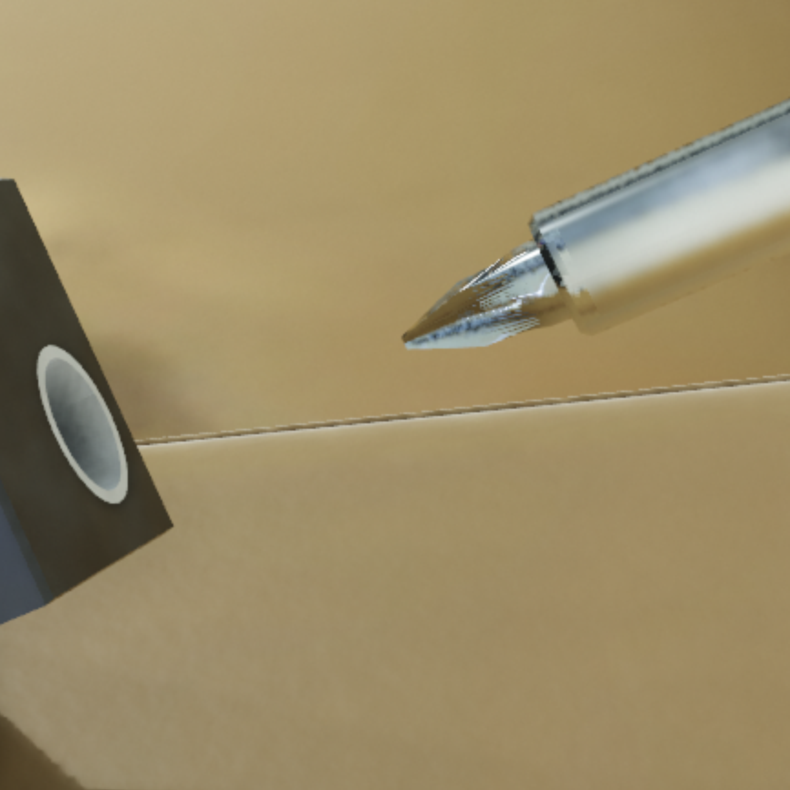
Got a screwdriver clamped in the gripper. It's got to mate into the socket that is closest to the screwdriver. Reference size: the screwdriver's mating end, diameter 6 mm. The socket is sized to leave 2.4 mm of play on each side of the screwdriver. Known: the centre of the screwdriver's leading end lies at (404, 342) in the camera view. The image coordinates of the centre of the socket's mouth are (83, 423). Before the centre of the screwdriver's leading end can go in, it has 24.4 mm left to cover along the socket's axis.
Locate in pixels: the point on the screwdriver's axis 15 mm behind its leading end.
(610, 253)

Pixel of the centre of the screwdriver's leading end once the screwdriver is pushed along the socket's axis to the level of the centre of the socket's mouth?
(108, 473)

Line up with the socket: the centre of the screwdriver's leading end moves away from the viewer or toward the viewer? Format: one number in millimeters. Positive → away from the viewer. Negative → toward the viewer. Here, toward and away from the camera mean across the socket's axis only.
0

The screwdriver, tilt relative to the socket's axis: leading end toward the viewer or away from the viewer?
toward

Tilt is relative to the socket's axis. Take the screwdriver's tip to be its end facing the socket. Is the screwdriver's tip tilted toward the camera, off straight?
Yes.
